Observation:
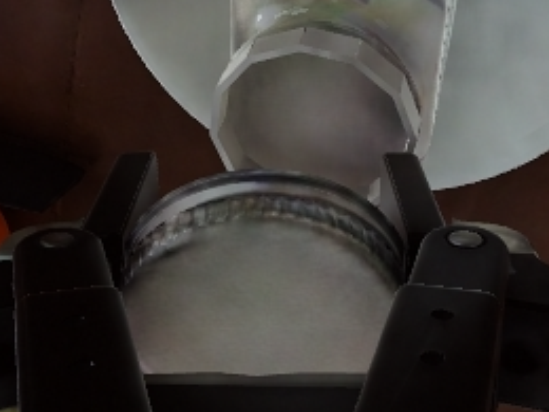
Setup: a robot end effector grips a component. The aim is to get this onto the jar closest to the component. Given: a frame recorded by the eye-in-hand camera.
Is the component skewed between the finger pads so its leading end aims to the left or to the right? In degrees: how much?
right, 1°
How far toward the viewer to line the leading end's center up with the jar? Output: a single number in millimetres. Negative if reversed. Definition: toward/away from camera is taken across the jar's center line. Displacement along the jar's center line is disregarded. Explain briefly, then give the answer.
Leading end at (265, 280), jar at (310, 137)
Gap along the axis ≈ 36.2 mm
Pushed straight on, it lands at (311, 144)
Its miss has a component of 6.5 px away from the viewer
Scale that way ≈ 4.36 px/mm
Offset = 6.5 / 4.36 = 1.5 mm
So: +1.5
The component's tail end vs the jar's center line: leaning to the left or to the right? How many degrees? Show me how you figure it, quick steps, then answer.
Leading end at (265, 280)
10 mm back along its center line: (263, 329)
If it were straight, that would be at (250, 328)
The difference has a component of 12.9 px to the right
At about 6.9 px/mm, that's 12.9 / 6.9 = 1.9 mm
Its tail end leans asin(1.9 / 10) = 11° that way, so its leading end points to the left
So: right, 11°
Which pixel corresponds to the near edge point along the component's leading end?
(302, 169)
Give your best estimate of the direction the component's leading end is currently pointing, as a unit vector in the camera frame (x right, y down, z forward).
[0.00, -0.57, 0.82]
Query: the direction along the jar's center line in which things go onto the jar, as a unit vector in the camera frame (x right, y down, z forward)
[0.19, -0.56, 0.81]
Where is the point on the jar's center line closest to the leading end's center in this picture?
(264, 272)
